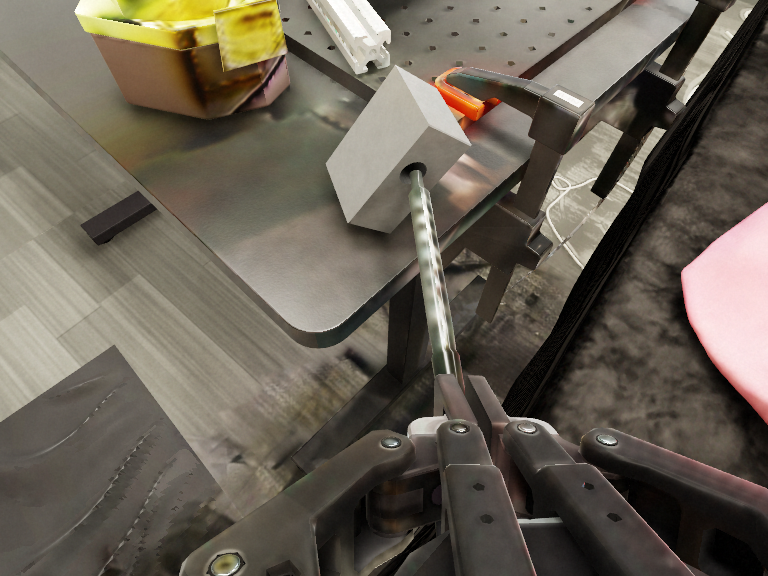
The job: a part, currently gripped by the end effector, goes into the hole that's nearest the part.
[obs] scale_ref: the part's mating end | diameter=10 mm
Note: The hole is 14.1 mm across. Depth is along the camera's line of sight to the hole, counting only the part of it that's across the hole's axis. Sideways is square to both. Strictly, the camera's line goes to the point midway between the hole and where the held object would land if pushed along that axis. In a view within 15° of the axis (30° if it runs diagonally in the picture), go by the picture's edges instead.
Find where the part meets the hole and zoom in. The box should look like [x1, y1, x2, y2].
[350, 130, 450, 230]
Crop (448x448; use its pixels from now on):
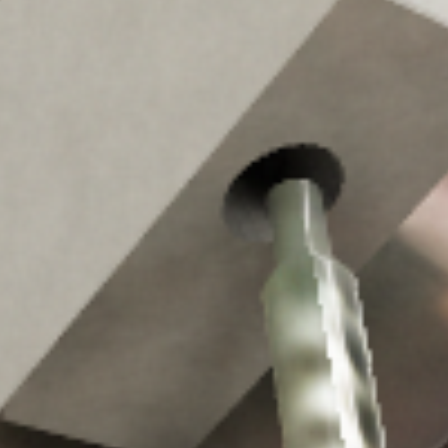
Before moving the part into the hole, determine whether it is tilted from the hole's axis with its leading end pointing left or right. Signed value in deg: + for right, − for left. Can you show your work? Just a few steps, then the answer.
Leading end at [293, 198]
30 mm back along its center line: [329, 419]
If it were straight, that would be at [395, 400]
The difference has a component of 67.2 px left
At about 9.89 px/mm, that's 67.2 / 9.89 = 6.8 mm
Its tail end leans asin(6.8 / 30) = 13° that way, so its leading end points right
=> +13
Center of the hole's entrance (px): [282, 194]
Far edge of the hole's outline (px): [301, 232]
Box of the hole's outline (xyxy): [221, 143, 343, 243]
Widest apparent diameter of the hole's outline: 132 px
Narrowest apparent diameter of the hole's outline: 86 px
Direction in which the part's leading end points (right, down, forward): [-0.09, -0.87, 0.48]
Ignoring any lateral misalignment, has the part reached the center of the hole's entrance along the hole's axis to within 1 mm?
Yes
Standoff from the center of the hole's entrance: 0.9 mm
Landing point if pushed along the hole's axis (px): [291, 192]
